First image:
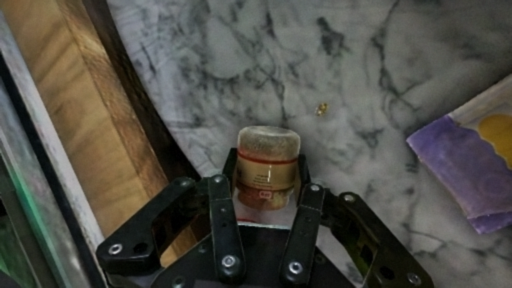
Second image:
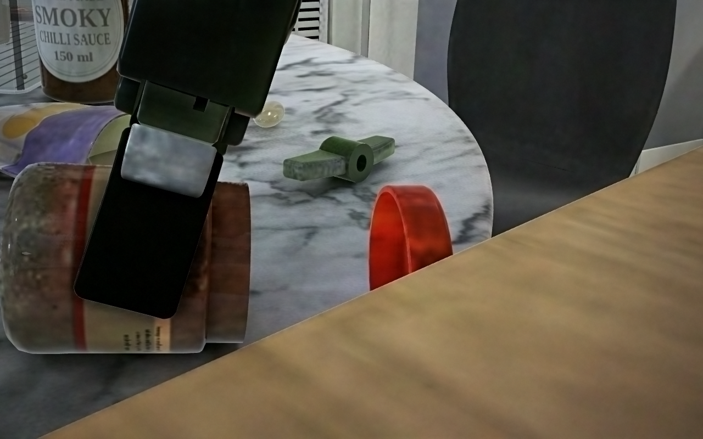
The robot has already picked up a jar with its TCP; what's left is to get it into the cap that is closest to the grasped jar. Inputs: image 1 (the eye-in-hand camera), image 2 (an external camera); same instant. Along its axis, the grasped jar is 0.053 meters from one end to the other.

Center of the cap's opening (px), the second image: (387, 275)
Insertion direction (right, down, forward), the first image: [-0.10, 0.98, 0.19]
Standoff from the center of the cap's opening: 32.9 mm
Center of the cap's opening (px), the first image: (241, 231)

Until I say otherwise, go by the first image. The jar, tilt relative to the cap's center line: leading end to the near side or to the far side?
Far side
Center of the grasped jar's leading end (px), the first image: (263, 197)
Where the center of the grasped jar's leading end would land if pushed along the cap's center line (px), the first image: (258, 235)
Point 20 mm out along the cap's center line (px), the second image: (303, 278)
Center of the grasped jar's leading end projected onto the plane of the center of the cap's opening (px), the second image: (374, 258)

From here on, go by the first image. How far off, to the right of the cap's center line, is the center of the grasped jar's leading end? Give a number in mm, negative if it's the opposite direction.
+14.0

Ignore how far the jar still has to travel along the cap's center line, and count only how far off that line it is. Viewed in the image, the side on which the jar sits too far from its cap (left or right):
Right

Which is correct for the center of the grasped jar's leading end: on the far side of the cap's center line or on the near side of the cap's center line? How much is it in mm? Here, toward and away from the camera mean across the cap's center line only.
3.1 mm to the near side
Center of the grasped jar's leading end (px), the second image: (243, 262)
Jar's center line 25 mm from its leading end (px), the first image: (266, 167)

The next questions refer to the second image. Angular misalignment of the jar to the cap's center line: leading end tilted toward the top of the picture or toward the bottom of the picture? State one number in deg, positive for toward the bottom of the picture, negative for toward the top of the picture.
+3

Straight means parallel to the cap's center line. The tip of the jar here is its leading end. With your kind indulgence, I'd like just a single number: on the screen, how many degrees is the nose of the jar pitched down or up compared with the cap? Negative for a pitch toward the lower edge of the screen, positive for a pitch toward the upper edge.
-3°

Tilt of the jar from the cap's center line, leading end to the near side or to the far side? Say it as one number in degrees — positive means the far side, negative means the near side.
+1
